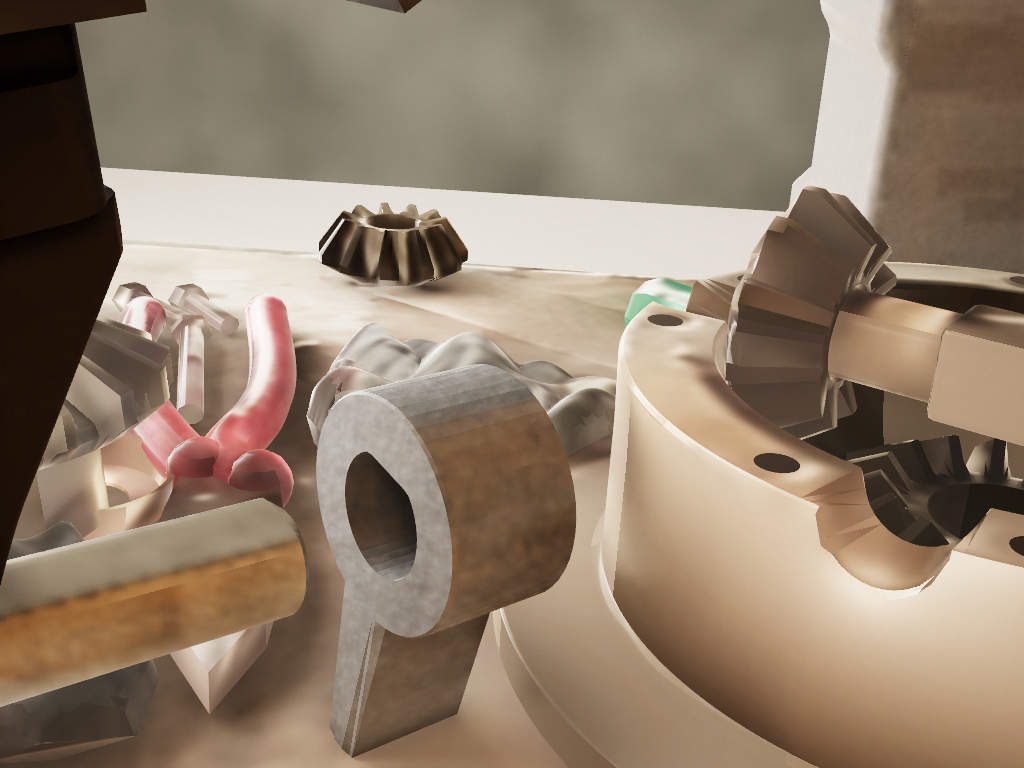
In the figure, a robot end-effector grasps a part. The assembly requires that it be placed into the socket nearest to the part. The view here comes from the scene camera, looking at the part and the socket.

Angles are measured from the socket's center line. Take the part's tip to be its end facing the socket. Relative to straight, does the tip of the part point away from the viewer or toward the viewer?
away

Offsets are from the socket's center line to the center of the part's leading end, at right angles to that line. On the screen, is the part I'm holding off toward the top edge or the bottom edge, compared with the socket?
bottom

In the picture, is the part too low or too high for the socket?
It's too low in the picture.

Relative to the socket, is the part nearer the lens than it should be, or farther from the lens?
Farther

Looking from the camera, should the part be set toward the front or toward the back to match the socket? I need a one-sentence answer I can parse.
It should be set toward the front.

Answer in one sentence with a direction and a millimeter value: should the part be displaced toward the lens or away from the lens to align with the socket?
It should be displaced 1.8 mm toward the lens.
